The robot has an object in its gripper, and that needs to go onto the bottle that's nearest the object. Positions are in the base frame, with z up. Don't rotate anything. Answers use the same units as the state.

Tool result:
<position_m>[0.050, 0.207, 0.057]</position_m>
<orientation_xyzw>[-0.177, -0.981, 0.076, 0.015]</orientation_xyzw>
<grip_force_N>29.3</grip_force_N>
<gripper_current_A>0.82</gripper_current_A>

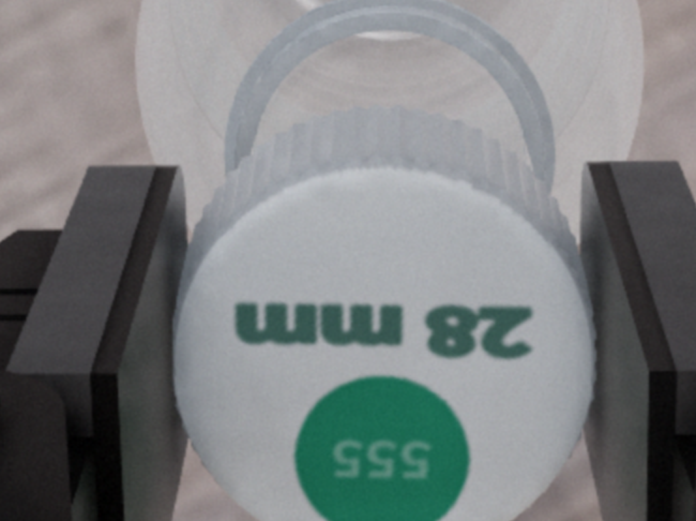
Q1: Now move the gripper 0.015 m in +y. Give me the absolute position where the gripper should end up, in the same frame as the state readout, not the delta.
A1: [0.050, 0.222, 0.057]
